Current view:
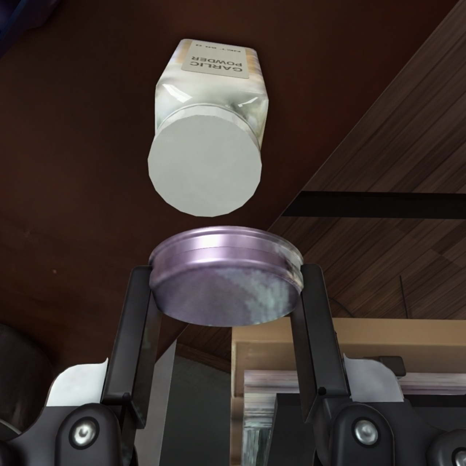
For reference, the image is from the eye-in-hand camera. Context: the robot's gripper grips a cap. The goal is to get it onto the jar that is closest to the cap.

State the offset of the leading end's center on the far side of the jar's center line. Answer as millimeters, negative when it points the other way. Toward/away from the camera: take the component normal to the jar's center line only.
13.3
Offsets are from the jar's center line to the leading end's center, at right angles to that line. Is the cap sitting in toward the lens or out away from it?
out
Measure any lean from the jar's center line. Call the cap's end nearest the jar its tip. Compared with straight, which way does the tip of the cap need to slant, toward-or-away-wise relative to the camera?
Away from the camera
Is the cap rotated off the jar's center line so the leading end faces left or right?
Left
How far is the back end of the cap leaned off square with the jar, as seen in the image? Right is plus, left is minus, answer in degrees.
2°
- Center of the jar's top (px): (205,170)
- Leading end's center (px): (226,267)
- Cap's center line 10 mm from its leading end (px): (226,299)
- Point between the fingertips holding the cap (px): (226,279)
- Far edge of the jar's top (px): (203,217)
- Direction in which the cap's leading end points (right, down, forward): [-0.01, -0.83, 0.56]
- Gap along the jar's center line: 33.4 mm
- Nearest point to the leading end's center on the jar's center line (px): (197,229)
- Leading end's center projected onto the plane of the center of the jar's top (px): (227,205)
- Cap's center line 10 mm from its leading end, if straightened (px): (225,292)
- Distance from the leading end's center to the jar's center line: 15.9 mm
